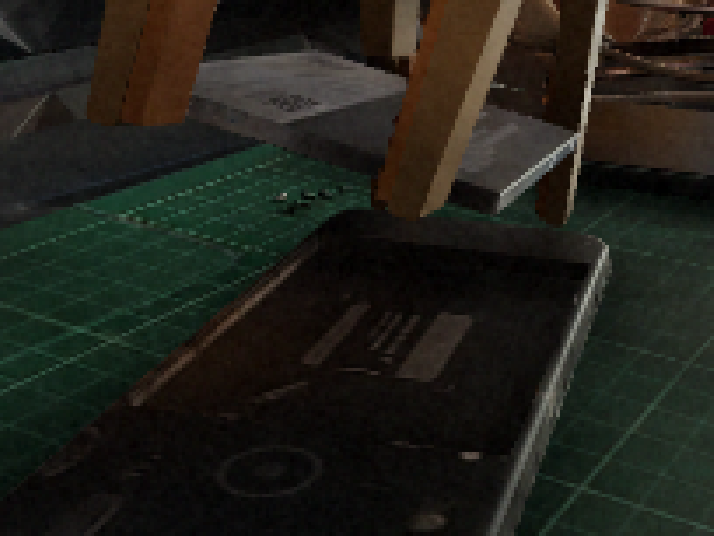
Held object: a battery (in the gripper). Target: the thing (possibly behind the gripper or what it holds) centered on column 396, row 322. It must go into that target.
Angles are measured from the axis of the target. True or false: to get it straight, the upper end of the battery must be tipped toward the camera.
True
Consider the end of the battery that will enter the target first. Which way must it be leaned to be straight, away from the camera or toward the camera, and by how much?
Away from the camera, 4°
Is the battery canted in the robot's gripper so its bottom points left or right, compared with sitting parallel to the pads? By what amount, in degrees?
Unclear from this view: probably between 32° left and 7° right. A closer look or another angle would help.
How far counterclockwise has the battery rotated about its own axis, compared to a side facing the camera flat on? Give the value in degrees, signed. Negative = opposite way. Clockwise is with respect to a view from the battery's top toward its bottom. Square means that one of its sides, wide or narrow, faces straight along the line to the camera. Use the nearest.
-16
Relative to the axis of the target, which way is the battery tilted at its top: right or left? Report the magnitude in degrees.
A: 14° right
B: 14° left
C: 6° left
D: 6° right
A
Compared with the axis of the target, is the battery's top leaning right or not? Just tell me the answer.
yes
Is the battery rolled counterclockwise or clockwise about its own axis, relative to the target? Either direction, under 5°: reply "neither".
neither
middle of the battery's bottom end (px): [386, 126]
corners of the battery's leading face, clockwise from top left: [112, 94], [313, 65], [575, 149], [494, 219]
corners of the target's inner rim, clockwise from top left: [120, 404], [318, 231], [591, 263], [511, 457]
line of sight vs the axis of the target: 65°
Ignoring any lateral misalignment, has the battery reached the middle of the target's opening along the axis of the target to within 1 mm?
no
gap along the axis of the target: 39 mm
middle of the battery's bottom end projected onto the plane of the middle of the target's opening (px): [381, 325]
